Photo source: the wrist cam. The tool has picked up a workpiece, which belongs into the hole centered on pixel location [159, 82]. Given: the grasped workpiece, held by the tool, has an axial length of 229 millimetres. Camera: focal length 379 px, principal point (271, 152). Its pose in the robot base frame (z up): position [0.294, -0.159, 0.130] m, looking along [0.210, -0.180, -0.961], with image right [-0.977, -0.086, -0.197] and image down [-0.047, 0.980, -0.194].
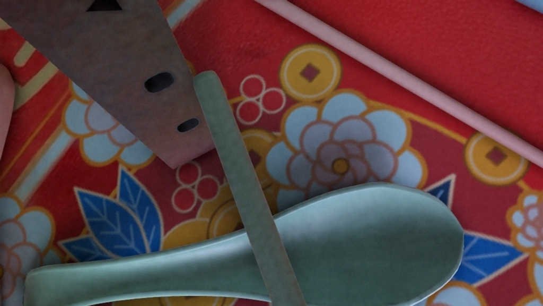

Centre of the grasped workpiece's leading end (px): (203, 74)
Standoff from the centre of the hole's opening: 0.4 cm
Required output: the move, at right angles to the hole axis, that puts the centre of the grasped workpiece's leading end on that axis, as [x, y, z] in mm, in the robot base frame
[8.1, 5.4, 0.5]
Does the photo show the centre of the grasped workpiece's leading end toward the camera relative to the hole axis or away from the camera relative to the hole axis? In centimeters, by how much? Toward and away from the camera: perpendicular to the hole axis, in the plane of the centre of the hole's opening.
Toward, 0.1 cm
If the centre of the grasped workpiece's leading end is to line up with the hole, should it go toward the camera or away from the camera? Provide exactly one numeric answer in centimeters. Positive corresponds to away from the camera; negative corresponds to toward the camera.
0.1
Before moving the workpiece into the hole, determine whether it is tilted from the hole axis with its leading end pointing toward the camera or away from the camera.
Toward
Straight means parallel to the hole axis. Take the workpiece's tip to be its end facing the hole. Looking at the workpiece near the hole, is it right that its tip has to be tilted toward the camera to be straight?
No
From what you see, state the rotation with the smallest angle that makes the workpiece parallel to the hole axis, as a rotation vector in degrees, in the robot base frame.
[1, 1, 7]
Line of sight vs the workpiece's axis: 61.8°
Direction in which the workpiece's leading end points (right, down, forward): [-0.36, -0.90, 0.24]
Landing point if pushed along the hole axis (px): (196, 61)
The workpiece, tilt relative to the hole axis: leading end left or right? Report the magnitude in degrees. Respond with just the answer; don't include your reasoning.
Right, 7.0°
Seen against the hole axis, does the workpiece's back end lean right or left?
Left
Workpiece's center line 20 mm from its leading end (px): (233, 155)
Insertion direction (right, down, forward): [-0.47, -0.84, 0.27]
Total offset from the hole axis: 1.0 cm
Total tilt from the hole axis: 7.4°
